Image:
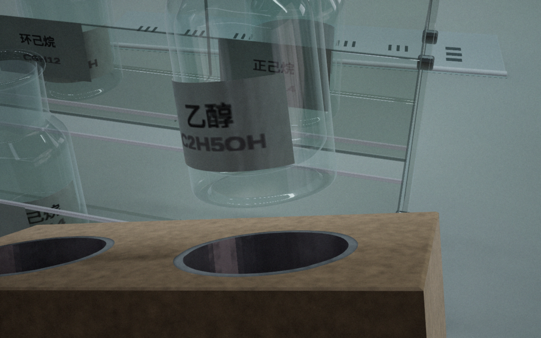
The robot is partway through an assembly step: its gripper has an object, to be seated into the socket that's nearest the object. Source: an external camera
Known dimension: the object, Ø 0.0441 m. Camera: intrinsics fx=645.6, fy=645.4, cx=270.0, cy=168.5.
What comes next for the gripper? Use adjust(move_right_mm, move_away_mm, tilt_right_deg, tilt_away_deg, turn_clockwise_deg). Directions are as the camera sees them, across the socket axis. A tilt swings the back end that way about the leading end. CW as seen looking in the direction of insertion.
adjust(-1.4, -18.5, 2, 9, 0)
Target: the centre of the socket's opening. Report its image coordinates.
[266, 250]
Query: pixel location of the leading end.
[265, 185]
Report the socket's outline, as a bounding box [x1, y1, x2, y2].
[183, 232, 348, 273]
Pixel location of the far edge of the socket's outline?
[265, 233]
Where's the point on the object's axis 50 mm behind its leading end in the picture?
[243, 14]
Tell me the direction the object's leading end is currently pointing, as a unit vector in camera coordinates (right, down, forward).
[0.12, 0.96, 0.26]
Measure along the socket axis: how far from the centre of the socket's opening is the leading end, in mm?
15 mm
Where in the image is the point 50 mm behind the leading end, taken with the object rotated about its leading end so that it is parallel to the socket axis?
[250, 15]
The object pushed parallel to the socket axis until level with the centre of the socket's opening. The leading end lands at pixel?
[270, 235]
